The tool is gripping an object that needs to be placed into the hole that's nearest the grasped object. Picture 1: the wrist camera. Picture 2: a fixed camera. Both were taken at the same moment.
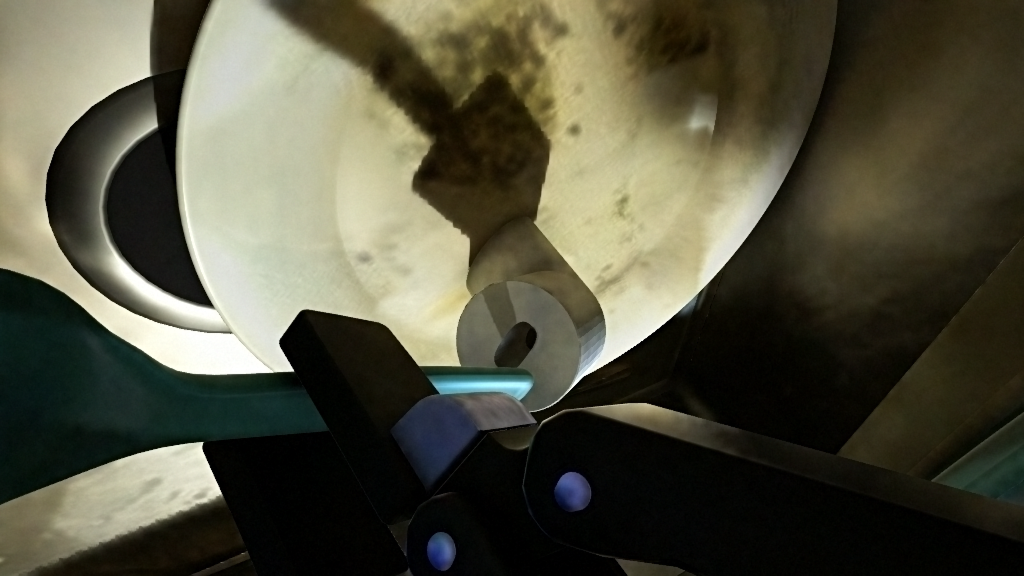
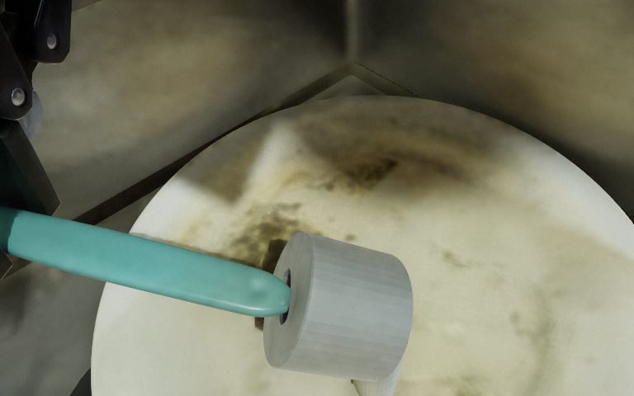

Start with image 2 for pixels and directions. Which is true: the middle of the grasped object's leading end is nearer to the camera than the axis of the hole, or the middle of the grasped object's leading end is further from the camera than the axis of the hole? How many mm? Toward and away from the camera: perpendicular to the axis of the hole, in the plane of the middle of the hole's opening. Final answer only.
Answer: 14 mm nearer

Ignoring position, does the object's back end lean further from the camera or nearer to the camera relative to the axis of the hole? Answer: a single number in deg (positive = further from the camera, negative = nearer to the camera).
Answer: 15.0

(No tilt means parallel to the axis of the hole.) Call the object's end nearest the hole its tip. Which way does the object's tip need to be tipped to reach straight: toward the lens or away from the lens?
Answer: Away from the lens, by 15.0°.

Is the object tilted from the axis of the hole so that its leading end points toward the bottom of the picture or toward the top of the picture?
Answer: Down

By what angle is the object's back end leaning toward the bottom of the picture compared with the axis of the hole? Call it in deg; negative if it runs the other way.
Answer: -2.7

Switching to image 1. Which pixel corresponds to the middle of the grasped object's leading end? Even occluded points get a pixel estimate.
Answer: x=525, y=387

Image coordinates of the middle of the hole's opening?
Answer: x=514, y=347

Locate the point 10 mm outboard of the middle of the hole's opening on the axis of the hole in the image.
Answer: x=503, y=354

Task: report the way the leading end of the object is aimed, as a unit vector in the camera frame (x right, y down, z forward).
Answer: [0.44, 0.14, 0.89]

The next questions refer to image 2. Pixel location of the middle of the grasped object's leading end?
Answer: x=290, y=301

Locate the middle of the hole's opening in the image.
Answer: x=285, y=295

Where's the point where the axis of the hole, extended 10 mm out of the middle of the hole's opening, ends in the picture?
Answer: x=257, y=290

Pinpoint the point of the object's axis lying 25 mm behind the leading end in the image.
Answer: x=211, y=281

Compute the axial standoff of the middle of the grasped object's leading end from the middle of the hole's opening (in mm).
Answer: 2

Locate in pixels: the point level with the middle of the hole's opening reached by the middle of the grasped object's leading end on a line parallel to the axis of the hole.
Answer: x=296, y=302

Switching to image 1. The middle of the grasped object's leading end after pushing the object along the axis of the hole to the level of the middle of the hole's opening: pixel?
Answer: x=527, y=385
